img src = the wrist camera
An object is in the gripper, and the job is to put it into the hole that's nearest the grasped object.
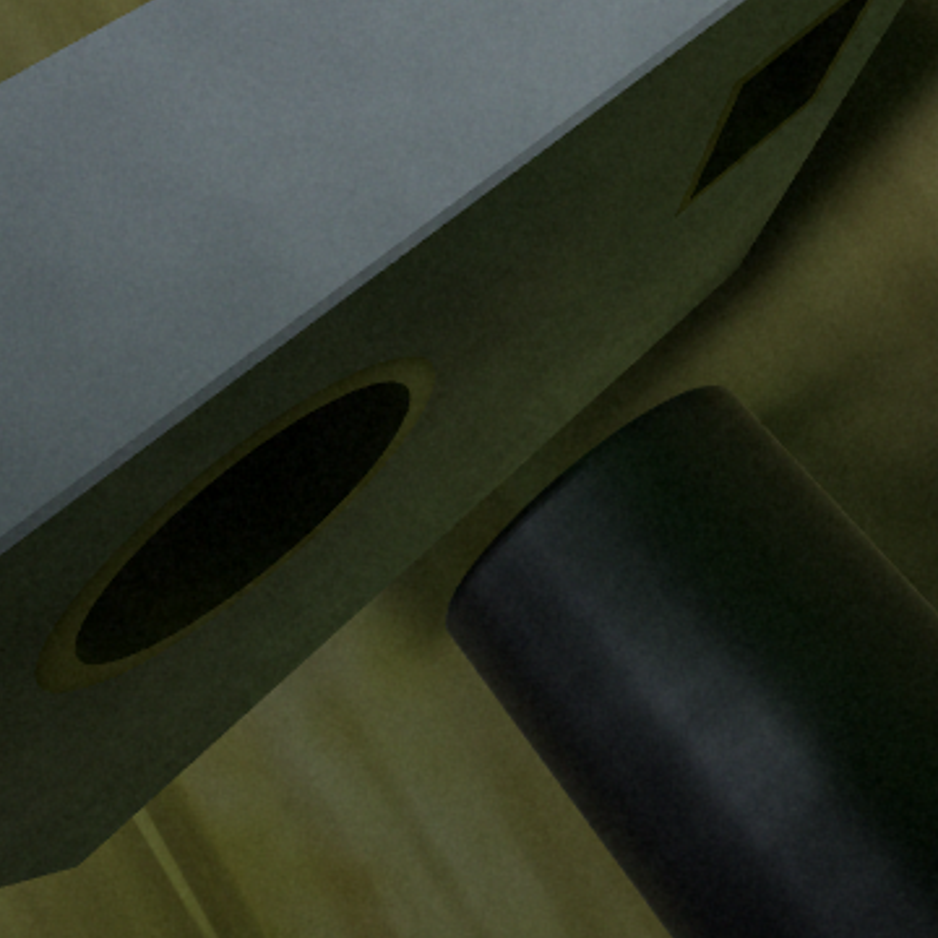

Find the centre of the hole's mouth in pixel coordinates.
(259, 519)
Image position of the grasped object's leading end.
(592, 507)
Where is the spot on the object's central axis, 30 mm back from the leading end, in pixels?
(830, 793)
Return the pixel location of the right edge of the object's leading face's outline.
(728, 396)
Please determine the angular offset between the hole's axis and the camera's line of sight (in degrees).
75°
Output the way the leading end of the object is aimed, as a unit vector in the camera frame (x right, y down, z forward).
[-0.64, -0.70, 0.32]
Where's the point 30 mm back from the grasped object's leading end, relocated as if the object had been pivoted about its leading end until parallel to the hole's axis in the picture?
(841, 764)
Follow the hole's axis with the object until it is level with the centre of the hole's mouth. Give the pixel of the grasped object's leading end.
(448, 357)
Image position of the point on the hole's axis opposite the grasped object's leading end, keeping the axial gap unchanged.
(409, 686)
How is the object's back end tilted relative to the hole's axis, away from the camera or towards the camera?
towards
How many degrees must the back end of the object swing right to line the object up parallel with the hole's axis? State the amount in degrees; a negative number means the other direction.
5
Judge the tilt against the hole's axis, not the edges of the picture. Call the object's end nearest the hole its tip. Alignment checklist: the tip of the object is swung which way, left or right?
right
